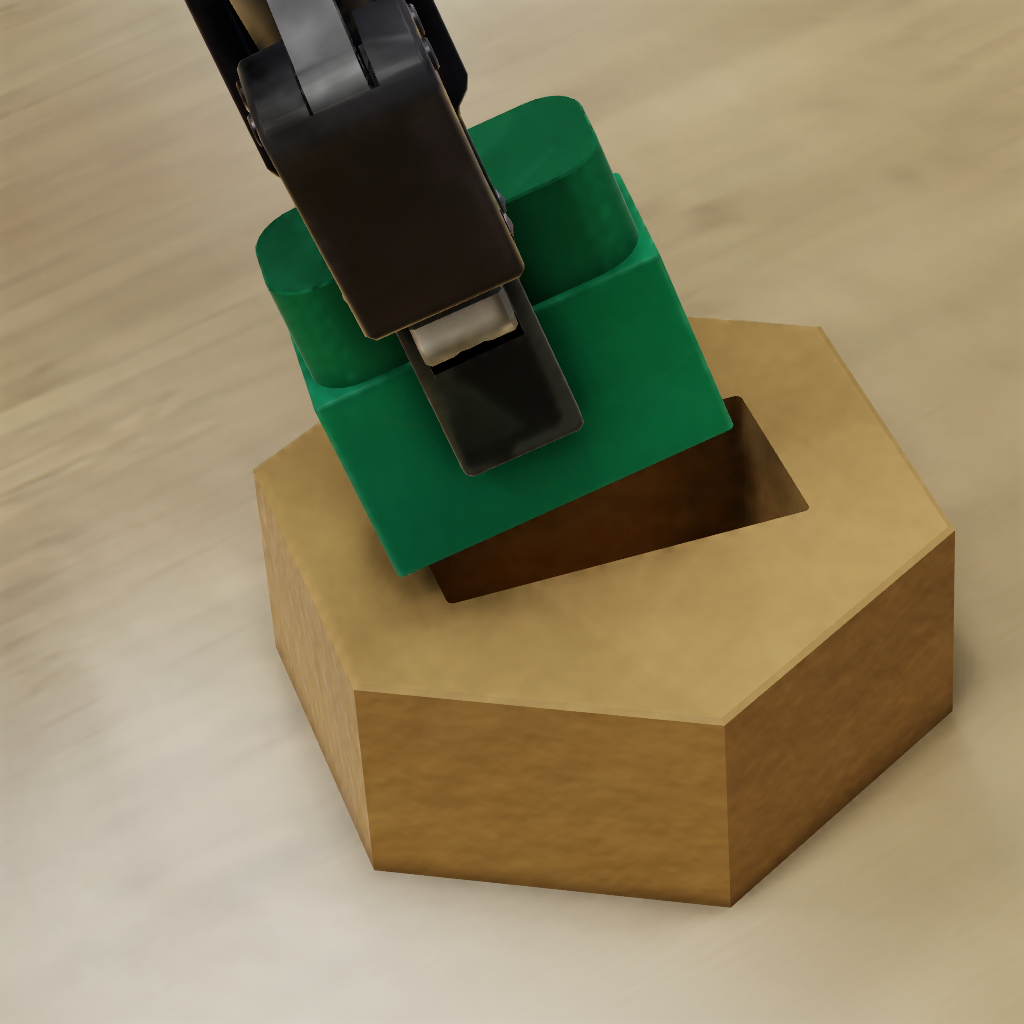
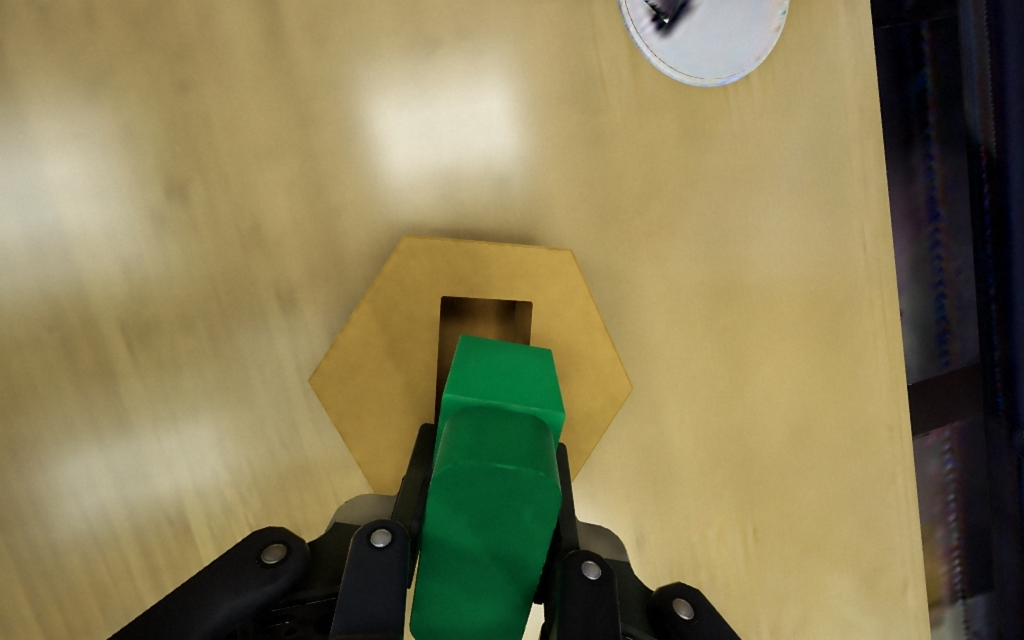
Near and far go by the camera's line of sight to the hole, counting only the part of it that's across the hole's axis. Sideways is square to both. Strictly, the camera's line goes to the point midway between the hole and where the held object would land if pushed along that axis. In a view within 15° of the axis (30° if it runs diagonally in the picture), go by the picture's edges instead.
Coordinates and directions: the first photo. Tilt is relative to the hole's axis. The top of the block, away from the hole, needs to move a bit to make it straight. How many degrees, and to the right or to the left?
18° to the right

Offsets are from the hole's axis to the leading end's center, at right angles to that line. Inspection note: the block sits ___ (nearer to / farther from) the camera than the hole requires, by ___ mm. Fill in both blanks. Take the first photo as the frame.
Nearer to, 4.9 mm

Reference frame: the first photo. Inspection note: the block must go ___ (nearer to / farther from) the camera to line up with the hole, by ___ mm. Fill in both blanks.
Farther from, 4.9 mm

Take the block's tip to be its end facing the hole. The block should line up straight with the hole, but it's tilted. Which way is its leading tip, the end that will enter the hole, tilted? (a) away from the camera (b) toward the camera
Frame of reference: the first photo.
b

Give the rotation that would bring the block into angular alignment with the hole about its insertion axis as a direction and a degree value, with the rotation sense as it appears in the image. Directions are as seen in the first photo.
anticlockwise 5 deg

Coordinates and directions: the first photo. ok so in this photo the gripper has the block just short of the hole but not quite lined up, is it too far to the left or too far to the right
too far to the left

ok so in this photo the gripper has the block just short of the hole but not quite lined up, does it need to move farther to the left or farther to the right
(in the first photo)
farther to the right

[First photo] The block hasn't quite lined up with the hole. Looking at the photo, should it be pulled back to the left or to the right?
It should be pulled back to the right.
